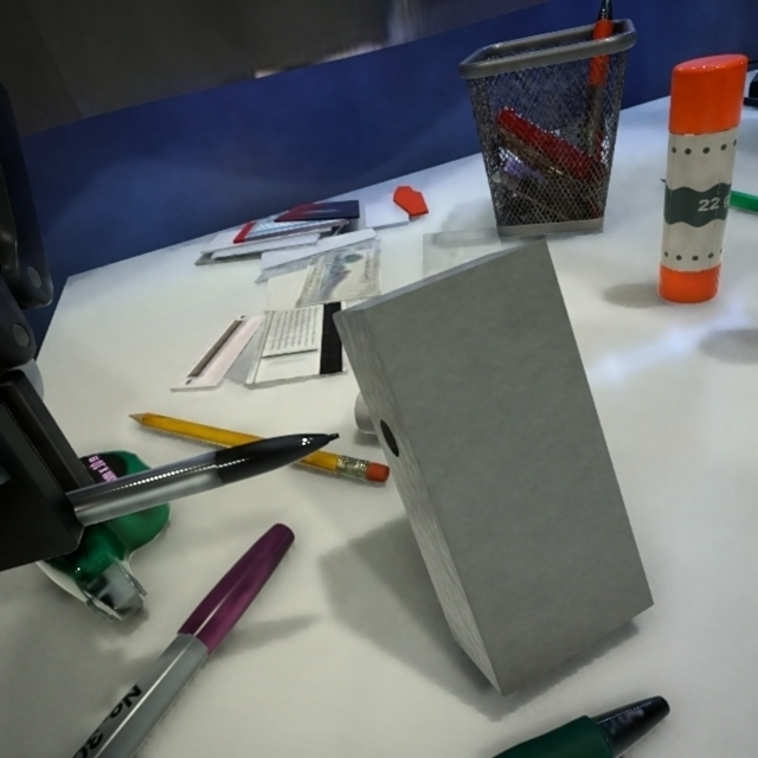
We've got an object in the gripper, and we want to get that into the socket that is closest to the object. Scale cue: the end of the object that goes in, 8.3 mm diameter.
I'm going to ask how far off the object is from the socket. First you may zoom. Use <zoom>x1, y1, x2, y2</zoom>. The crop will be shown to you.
<zoom>220, 320, 430, 530</zoom>
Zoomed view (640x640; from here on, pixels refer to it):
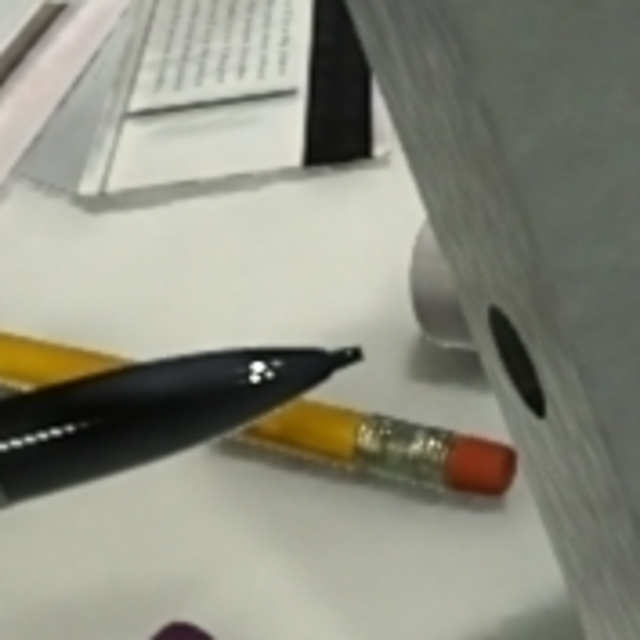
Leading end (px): (363, 352)
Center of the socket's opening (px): (516, 362)
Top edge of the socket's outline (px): (490, 304)
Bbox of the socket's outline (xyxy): [488, 304, 546, 419]
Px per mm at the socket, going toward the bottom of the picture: 12.9
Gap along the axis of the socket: 10.5 mm
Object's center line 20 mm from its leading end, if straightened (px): (119, 461)
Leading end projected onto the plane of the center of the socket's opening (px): (484, 298)

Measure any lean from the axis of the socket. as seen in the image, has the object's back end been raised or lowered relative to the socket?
it's been raised.

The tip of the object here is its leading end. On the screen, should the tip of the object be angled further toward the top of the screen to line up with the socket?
Yes

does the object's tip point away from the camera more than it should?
no
